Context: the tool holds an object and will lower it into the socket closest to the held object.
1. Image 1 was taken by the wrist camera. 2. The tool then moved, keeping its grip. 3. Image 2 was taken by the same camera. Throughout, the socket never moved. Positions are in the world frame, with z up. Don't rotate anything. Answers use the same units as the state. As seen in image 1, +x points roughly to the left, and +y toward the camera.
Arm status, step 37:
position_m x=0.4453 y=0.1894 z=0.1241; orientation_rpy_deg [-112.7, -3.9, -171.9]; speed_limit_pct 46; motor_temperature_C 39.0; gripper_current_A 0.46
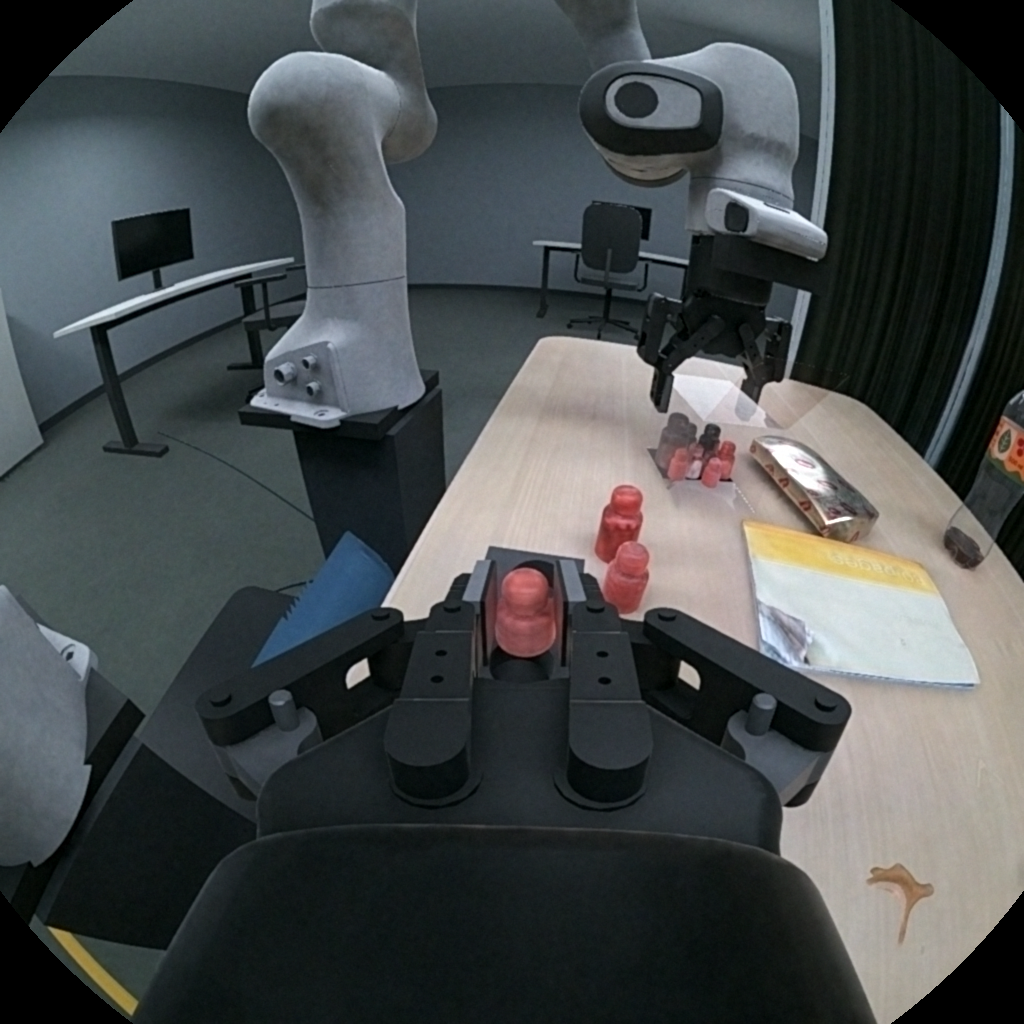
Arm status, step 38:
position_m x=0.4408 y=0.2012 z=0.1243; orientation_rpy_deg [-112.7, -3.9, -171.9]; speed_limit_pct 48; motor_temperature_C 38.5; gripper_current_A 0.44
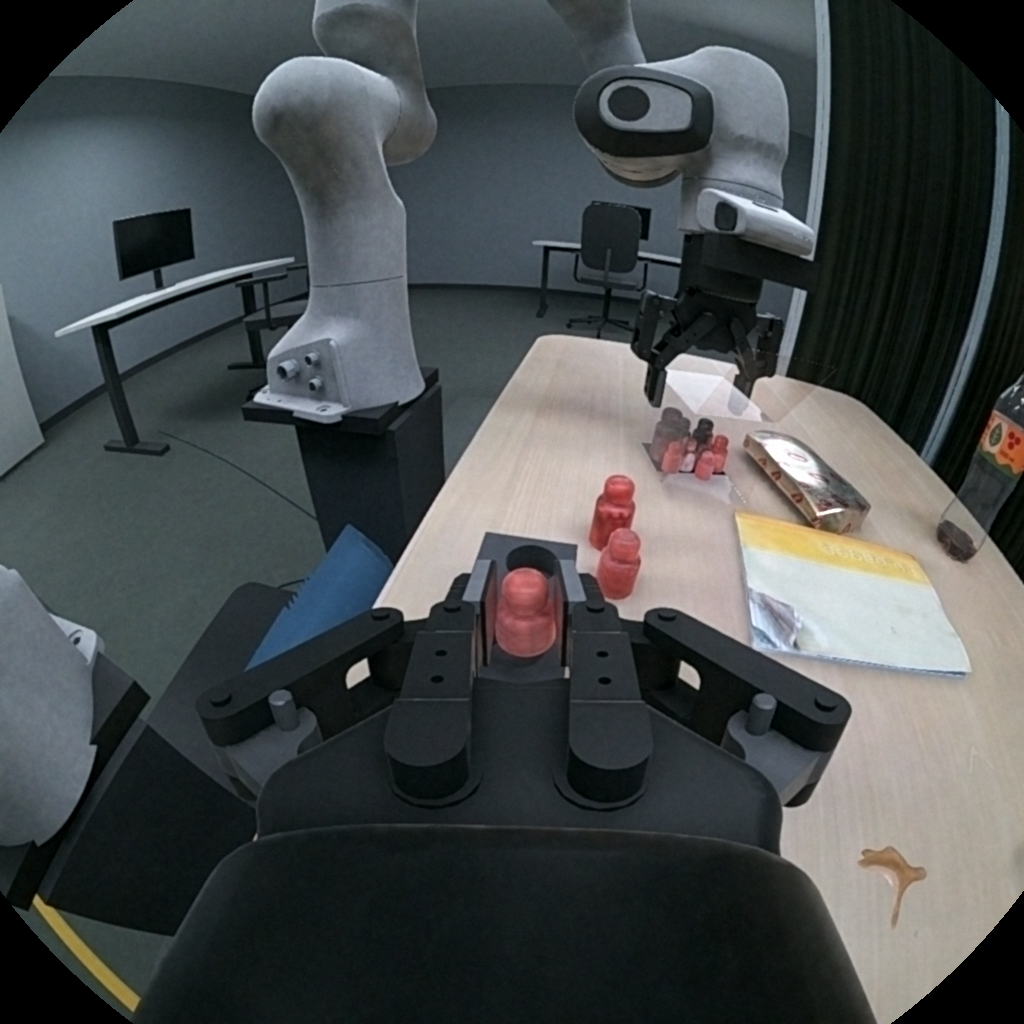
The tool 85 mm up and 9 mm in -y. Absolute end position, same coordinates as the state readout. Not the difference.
x=0.4408 y=0.1922 z=0.2093
